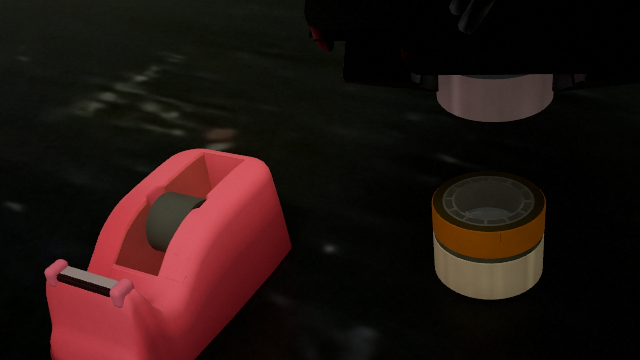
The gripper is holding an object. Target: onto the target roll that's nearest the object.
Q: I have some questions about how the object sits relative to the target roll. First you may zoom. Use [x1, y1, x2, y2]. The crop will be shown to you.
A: [350, 30, 620, 300]
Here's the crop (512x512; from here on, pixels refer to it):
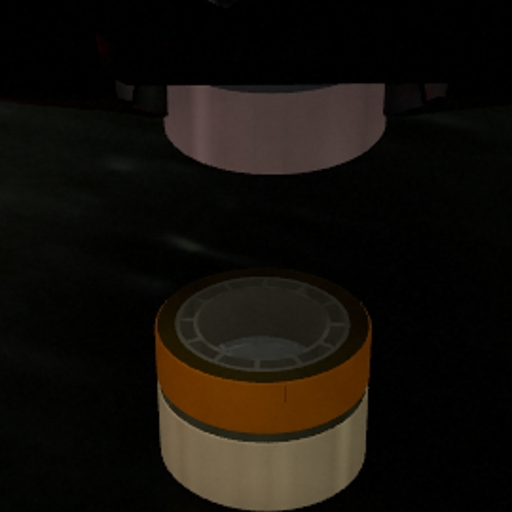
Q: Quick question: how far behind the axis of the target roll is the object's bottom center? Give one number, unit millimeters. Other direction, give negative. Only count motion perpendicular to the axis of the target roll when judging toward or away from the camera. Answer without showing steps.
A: 25.6
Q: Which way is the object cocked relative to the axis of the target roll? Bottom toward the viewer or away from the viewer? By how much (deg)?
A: 2° away
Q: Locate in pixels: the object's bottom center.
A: (273, 122)
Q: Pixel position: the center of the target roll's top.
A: (261, 321)
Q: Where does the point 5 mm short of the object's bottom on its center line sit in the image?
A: (273, 100)
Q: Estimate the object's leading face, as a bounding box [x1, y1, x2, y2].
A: [164, 75, 385, 175]
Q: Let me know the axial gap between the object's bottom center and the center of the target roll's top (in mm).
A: 32.0
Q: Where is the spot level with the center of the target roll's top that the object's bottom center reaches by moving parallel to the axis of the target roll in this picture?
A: (272, 256)
